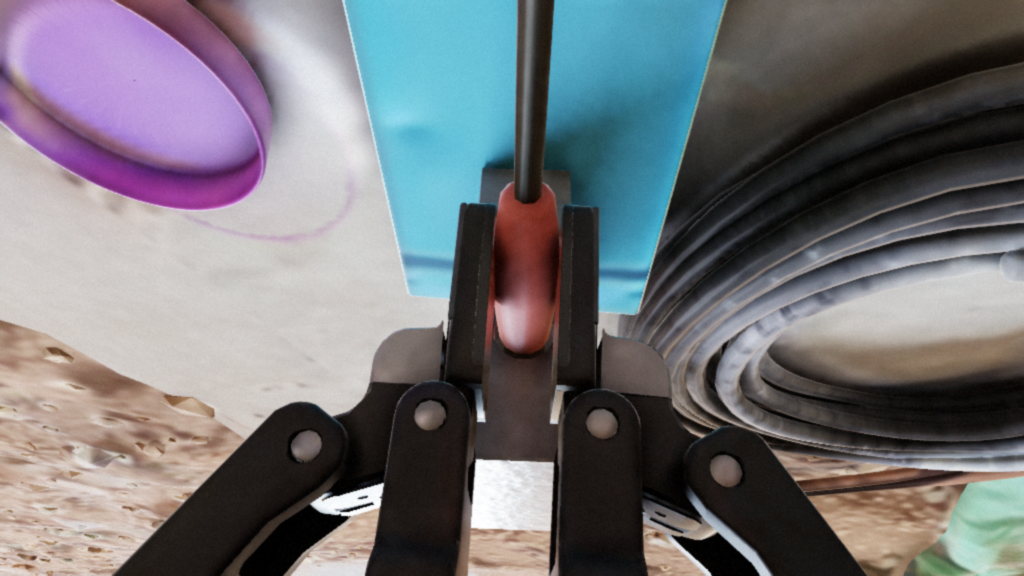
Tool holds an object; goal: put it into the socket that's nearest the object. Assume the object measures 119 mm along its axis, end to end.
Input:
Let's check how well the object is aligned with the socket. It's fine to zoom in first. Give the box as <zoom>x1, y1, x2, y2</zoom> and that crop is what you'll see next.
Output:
<zoom>370, 160, 640, 430</zoom>
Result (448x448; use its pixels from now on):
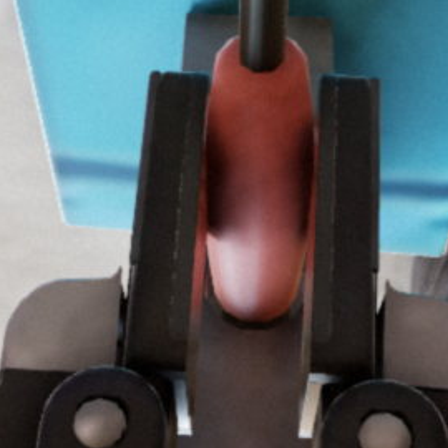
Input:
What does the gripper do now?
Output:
Shift the object 2.4 mm away from the viewer. Then push it straight in.
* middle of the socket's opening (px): [255, 284]
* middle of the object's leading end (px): [255, 292]
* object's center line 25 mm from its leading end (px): [259, 193]
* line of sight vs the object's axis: 30°
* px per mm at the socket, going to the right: 6.8
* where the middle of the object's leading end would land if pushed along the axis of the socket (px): [255, 299]
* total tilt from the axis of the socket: 0°
